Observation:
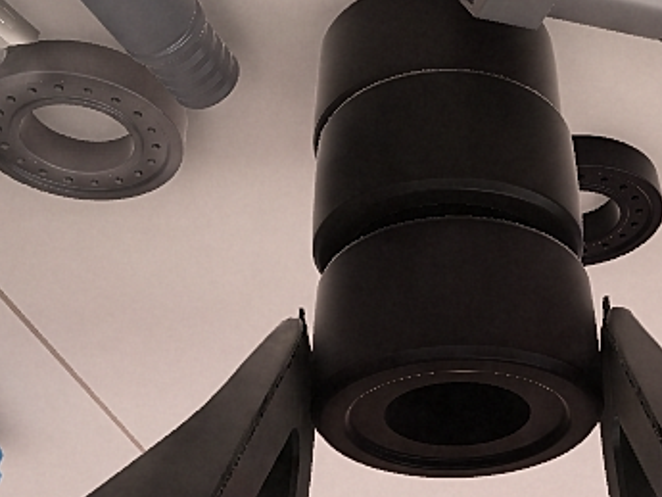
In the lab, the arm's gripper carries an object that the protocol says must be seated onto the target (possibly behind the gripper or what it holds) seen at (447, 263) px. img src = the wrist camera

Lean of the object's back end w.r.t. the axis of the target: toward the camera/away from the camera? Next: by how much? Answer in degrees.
Toward, 2°
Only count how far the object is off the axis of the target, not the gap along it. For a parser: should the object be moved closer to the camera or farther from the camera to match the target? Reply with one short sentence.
It should be moved closer to the camera.
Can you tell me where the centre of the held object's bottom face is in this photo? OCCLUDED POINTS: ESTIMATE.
[453, 292]
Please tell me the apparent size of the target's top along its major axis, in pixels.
266 px
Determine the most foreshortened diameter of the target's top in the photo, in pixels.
139 px
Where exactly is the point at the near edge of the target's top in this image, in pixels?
[445, 185]
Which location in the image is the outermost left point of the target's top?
[313, 267]
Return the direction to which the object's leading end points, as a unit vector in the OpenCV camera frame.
[-0.02, -0.78, 0.62]
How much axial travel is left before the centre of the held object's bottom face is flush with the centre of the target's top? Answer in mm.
3.4 mm
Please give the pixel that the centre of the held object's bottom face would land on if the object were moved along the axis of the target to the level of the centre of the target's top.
[453, 274]
